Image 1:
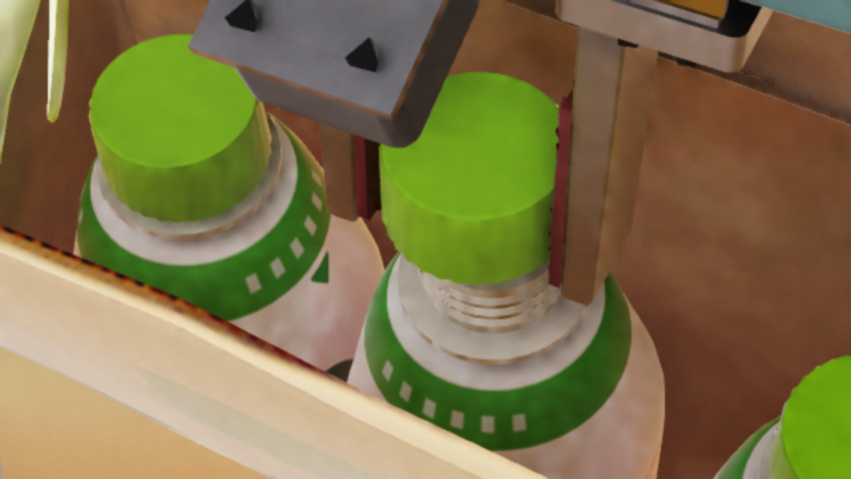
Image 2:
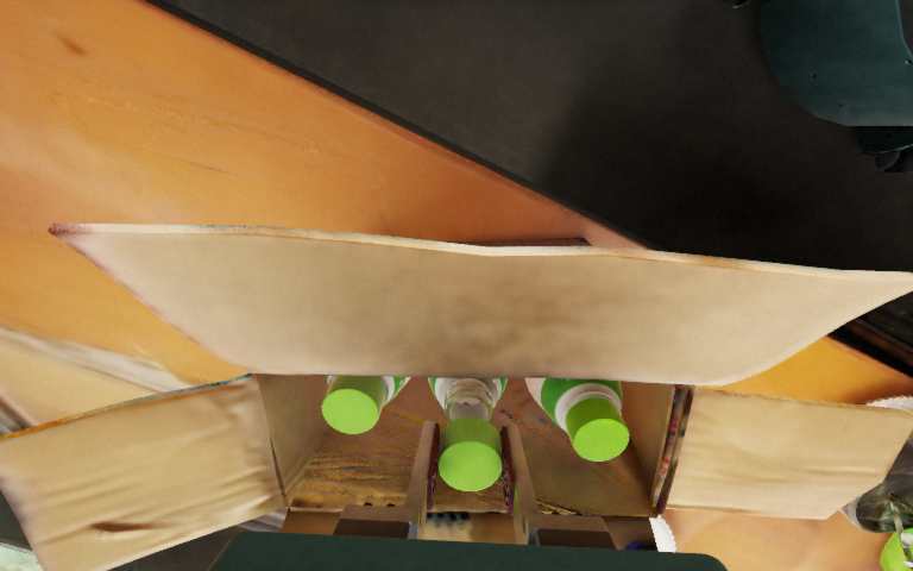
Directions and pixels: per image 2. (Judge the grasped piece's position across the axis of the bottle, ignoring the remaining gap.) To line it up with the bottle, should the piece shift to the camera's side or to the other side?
the camera's side
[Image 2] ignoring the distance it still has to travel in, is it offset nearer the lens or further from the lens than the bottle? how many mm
further from the lens, 5.7 mm
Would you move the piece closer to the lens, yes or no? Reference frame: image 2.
Yes
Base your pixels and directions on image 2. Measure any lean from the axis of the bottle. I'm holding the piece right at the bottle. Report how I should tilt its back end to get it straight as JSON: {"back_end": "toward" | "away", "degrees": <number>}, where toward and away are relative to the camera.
{"back_end": "away", "degrees": 3}
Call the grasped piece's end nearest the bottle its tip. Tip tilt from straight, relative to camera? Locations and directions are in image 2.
3° away from the camera.
